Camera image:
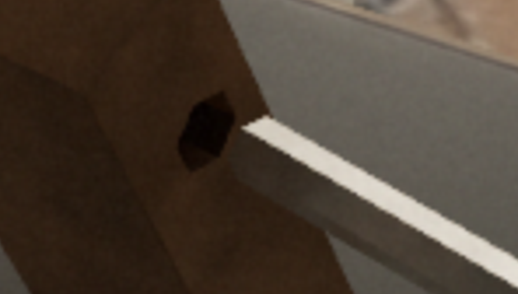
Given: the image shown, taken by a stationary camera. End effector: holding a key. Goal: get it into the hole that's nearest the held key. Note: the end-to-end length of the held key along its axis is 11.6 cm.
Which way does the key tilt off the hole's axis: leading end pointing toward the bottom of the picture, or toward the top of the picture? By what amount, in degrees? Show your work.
Leading end at (252, 147)
30 mm back along its center line: (470, 276)
If it were straight, that would be at (484, 257)
The difference has a component of 23.0 px toward the bottom of the picture
At about 10.25 px/mm, that's 23.0 / 10.25 = 2.2 mm
Its back end leans asin(2.2 / 30) = 4° that way, so its leading end points toward the top of the picture
Final answer: up, 4°
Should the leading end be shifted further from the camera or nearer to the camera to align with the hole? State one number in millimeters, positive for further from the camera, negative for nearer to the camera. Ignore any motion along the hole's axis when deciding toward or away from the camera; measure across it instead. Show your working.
Leading end at (252, 147), hole at (206, 131)
Gap along the axis ≈ 5.7 mm
Pushed straight in, it lands at (210, 128)
Its miss has a component of 1.5 px further from the camera
Scale that way ≈ 5.43 px/mm
Offset = 1.5 / 5.43 = 0.3 mm
Final answer: -0.3
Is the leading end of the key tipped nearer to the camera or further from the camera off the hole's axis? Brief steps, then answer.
If it were straight, the key would be seen about 57° from end-on
It's seen about 55° from end-on
Its back end leans 57 - 55 = 2° nearer to the camera, so its leading end points further from the camera
Final answer: further
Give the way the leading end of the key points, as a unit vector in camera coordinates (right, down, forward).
[-0.73, -0.43, 0.52]
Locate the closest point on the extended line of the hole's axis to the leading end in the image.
(248, 151)
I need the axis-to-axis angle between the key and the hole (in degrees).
5°
